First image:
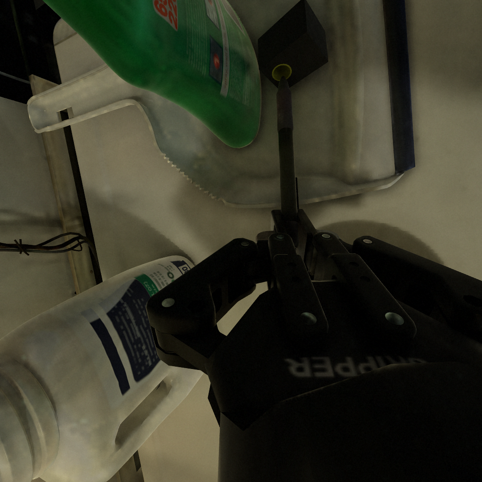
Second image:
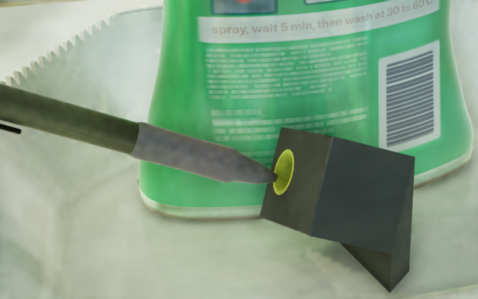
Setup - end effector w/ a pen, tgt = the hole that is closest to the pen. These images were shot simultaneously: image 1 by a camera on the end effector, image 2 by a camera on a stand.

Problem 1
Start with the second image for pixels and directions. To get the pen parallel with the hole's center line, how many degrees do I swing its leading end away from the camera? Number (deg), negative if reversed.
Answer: -1

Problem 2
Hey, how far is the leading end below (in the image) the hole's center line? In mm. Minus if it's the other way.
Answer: 2.4

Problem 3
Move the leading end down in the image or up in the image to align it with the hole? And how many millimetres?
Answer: Up, 2.4 mm

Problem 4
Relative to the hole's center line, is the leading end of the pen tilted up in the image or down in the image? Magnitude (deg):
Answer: Down, 2°

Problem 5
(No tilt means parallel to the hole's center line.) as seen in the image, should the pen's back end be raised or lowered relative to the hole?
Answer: it should be lowered.
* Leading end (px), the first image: (282, 77)
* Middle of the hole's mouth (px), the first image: (281, 72)
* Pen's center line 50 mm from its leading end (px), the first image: (285, 134)
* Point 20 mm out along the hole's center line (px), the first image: (283, 95)
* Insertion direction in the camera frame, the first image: [-0.01, -0.97, 0.23]
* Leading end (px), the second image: (275, 178)
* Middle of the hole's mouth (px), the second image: (283, 172)
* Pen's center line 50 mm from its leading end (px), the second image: (126, 136)
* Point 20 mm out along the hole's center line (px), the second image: (224, 158)
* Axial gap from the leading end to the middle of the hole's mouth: 1.8 mm
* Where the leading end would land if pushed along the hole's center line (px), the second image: (280, 179)
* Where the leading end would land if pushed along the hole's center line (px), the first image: (282, 75)

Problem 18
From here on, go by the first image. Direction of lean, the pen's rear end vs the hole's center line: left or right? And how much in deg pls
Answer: Left, 1°

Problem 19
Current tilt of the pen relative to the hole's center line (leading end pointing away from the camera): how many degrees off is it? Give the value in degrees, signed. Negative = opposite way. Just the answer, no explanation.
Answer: 2

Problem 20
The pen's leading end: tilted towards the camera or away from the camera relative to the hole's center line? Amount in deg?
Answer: Away, 2°
